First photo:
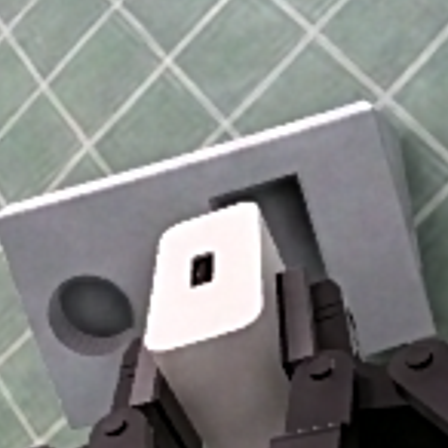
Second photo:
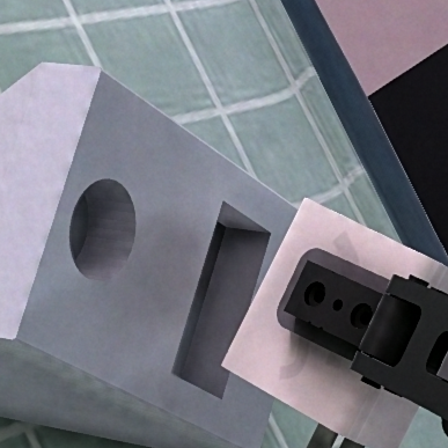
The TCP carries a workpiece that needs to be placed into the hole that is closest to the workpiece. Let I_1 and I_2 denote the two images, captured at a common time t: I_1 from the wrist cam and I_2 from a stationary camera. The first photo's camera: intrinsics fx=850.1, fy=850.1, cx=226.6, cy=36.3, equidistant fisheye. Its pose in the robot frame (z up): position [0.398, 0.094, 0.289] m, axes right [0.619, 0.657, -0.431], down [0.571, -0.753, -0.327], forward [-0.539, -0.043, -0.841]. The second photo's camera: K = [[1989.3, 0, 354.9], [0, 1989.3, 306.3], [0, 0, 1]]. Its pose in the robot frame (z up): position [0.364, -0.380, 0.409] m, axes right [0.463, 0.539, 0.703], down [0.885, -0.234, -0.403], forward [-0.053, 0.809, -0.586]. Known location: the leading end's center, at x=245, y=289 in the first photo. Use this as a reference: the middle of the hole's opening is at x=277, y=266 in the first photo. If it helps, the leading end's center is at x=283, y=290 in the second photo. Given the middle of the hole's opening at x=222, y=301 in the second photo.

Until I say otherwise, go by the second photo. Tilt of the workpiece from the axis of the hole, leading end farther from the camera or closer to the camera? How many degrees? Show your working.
Leading end at x=283, y=290
10 mm back along its center line: x=309, y=304
If it were straight, that would be at x=314, y=295
The difference has a component of 2.6 px closer to the camera
At about 2.06 px/mm, that's 2.6 / 2.06 = 1.3 mm
Its tail end leans asin(1.3 / 10) = 7° that way, so its leading end points farther from the camera
So: farther, 7 degrees
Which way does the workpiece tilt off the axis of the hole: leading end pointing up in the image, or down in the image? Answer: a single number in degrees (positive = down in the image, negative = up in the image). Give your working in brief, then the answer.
Leading end at x=283, y=290
10 mm back along its center line: x=309, y=304
If it were straight, that would be at x=314, y=295
The difference has a component of 9.8 px down in the image
At about 3.8 px/mm, that's 9.8 / 3.8 = 2.6 mm
Its tail end leans asin(2.6 / 10) = 15° that way, so its leading end points up in the image
So: -15
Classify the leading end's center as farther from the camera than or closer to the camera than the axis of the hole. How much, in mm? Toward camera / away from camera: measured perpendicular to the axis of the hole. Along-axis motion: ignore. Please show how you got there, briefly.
The second photo: leading end at x=283, y=290, hole at x=222, y=301
The first photo: leading end at x=245, y=289, hole at x=277, y=266
Let g be the gap along the axis, d the offset away from the second photo's camera, and s the offset downward in the second photo
s ≈ -5.4 mm
In the second photo it looks 15.5 mm out along the axis: 0.81 g + 0.58 d = 15.5
In the first photo it looks -8.7 mm across the axis (right is positive): 0.9 d + 0.44 s = -8.7
Solving: g = 24.2 mm, d = -7.0 mm
So: closer, 7.0 mm
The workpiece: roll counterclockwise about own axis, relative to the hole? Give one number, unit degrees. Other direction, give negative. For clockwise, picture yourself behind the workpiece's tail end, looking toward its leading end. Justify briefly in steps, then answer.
Across its leading end, its midline runs from x=242, y=372 to x=324, y=208
Matched to the hole, that would run from x=238, y=370 to x=328, y=210
So it's rolled about 4° counterclockwise
So: +4
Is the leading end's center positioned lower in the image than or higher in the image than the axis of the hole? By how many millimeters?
higher, 5.4 mm
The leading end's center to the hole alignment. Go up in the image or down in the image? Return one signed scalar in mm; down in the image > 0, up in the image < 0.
+5.4
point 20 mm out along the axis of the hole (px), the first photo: x=278, y=288
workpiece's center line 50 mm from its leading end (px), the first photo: x=246, y=422
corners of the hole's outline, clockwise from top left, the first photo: x=207, y=198, x=296, y=172, x=344, y=329, x=258, y=354
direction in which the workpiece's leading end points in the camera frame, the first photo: [0.01, -0.31, 0.95]
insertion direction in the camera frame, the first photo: [0.04, -0.03, 1.00]
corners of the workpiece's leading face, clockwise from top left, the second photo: x=300, y=195, x=347, y=220, x=266, y=382, x=217, y=362
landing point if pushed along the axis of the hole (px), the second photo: x=210, y=279
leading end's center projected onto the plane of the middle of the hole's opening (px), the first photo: x=246, y=262
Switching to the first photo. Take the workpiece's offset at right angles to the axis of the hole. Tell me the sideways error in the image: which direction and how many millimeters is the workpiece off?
Left, 8.8 mm
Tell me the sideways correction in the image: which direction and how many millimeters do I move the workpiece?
Right, 8.8 mm
